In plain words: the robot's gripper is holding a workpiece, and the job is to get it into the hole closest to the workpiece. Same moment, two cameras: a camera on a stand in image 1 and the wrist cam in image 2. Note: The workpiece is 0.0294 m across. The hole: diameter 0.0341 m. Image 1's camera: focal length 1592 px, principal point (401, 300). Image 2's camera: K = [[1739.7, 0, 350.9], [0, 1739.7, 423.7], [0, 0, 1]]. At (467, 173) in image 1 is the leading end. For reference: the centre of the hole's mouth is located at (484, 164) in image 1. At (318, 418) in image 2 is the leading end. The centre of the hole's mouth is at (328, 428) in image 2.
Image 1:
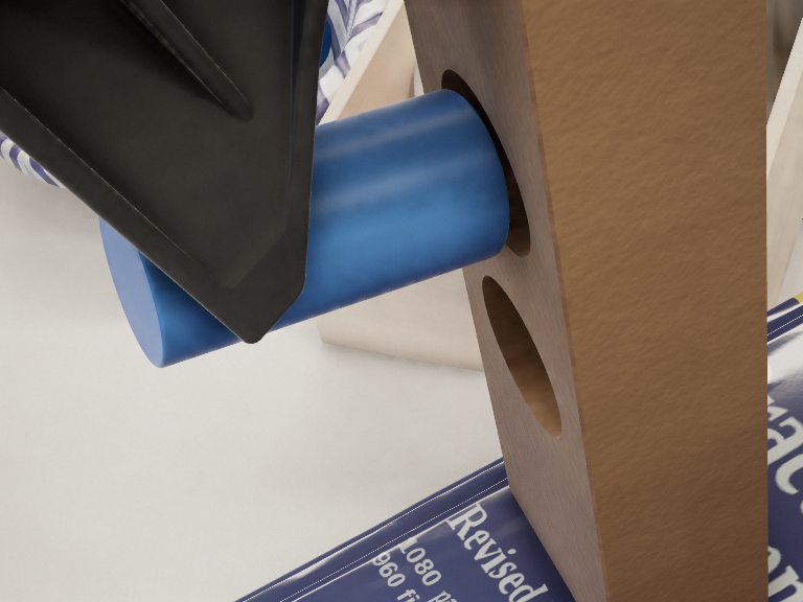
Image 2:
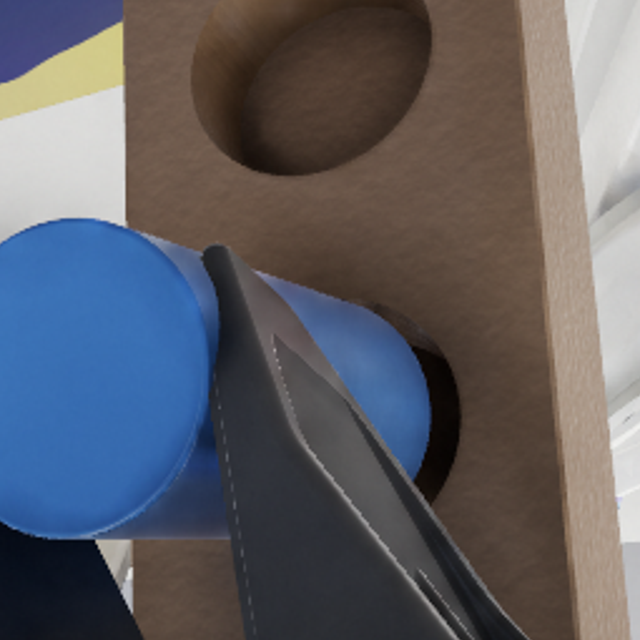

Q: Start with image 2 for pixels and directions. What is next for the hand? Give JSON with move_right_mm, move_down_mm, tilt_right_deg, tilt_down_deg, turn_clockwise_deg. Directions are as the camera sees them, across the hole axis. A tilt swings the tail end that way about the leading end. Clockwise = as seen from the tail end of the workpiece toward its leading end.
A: {"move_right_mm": 0.1, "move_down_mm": 0.3, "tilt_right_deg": 4, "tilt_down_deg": -12, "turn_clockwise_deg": 0}
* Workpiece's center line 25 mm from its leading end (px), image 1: (332, 216)
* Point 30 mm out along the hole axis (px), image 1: (321, 234)
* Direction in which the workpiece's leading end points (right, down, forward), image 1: [0.89, -0.30, 0.33]
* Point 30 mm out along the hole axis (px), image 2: (236, 353)
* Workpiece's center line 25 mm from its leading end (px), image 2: (229, 404)
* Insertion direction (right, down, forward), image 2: [0.32, 0.27, 0.91]
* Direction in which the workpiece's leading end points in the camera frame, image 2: [0.37, 0.06, 0.93]
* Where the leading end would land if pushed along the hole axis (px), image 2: (327, 426)
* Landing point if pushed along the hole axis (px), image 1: (485, 165)
